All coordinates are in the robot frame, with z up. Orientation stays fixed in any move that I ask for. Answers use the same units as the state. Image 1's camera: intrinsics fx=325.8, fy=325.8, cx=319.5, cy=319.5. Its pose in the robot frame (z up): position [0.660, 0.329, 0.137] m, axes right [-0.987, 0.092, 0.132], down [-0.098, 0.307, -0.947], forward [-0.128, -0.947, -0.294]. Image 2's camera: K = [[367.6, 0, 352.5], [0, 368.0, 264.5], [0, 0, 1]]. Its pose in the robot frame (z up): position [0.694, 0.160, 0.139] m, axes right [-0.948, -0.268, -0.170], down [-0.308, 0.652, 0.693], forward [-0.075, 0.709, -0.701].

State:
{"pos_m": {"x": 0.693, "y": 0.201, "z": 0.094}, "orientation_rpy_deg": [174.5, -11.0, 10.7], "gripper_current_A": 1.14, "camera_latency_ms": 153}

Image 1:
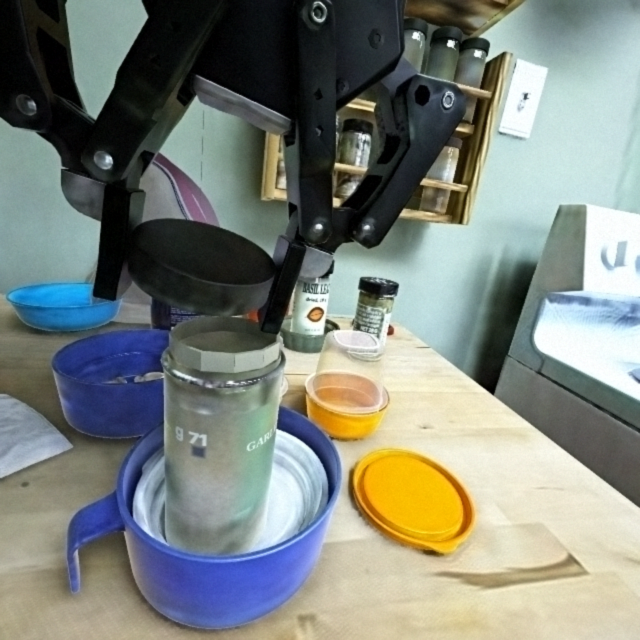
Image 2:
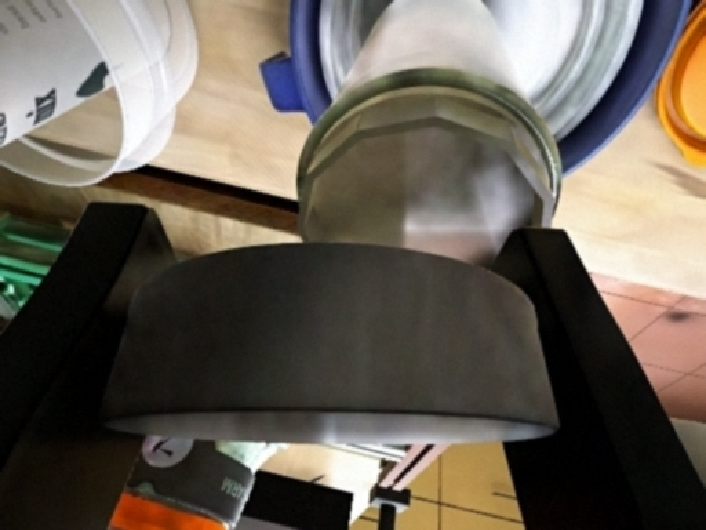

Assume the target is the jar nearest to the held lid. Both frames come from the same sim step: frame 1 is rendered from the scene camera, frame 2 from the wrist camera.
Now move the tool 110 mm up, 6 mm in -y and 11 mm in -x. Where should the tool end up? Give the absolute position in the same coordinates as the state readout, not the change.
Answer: {"x": 0.682, "y": 0.195, "z": 0.204}

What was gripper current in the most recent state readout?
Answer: 1.14 A

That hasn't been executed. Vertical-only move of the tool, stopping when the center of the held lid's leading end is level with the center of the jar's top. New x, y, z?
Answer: {"x": 0.693, "y": 0.201, "z": 0.072}
